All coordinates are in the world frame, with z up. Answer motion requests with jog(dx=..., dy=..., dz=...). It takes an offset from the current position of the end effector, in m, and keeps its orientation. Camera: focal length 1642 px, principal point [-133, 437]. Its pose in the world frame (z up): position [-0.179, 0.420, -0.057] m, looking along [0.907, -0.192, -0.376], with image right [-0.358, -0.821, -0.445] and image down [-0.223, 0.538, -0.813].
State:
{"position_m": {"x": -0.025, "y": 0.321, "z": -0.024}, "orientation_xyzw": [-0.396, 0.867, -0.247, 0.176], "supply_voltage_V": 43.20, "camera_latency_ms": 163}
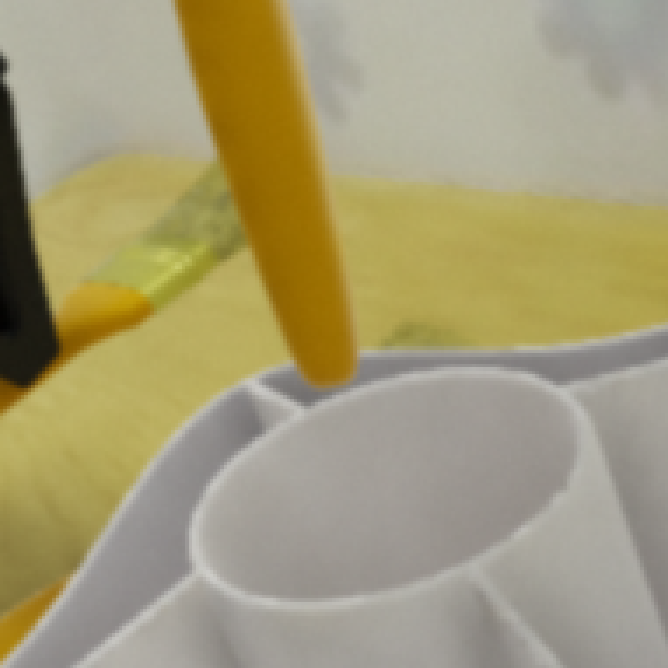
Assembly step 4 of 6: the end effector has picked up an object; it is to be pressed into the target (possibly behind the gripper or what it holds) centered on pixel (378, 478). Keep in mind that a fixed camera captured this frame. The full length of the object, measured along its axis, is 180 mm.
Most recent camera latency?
163 ms
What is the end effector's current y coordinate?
0.321 m
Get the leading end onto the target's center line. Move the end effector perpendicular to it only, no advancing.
jog(dx=0.000, dy=0.000, dz=0.000)
